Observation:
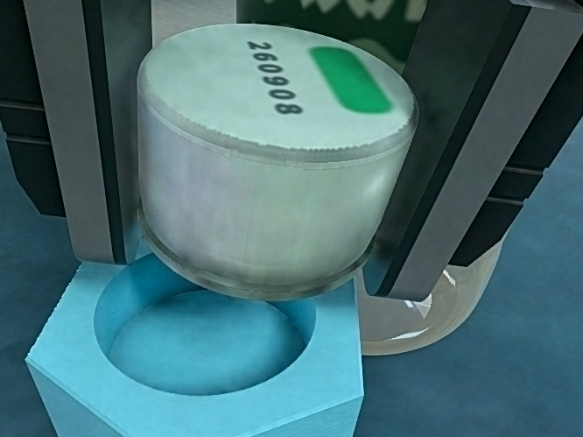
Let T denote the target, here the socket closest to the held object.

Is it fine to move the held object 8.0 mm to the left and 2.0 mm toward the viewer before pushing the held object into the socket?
No. Tilt the held object's top 6 degrees to the left and 6 degrees away from the viewer, pivoting on its lower end. Then make that move, and slide it straight in.
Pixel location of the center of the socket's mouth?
(205, 306)
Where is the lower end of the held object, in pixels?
(256, 214)
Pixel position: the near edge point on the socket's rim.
(202, 395)
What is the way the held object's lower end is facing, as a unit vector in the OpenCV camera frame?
[-0.10, 0.67, 0.74]
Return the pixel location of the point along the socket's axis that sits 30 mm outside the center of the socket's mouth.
(195, 126)
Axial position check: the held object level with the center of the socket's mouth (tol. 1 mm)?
no
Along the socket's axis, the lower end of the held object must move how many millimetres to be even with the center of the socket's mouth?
16.0 mm
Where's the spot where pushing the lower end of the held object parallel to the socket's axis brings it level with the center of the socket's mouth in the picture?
(254, 297)
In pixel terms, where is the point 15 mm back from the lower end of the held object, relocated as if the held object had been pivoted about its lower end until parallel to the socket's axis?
(260, 111)
